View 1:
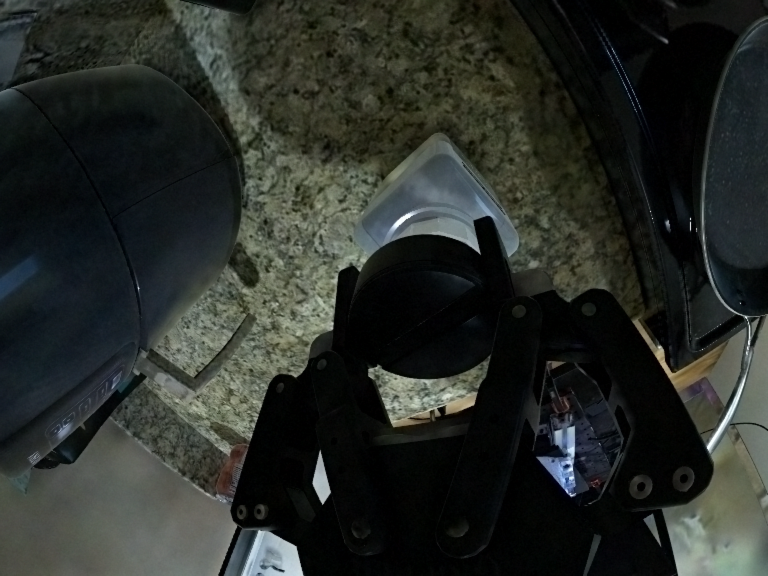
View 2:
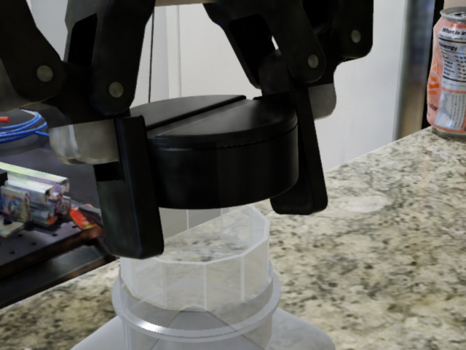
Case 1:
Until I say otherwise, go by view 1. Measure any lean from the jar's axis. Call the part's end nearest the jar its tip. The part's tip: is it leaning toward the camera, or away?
toward
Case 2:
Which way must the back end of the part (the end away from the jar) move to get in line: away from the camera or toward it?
Toward it
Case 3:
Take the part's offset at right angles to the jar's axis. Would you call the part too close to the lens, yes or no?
Yes
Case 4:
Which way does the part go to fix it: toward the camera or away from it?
Away from the camera, 4.7 mm.
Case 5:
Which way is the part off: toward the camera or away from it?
Toward the camera, 4.7 mm.
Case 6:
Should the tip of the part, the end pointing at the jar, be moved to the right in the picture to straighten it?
Yes
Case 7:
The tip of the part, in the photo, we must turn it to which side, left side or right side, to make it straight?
right
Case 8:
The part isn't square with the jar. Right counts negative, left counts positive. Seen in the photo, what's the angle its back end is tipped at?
-2°
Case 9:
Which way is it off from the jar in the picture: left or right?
Left
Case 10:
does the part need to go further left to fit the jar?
no
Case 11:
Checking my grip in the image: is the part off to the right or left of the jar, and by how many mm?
Left, 3.9 mm
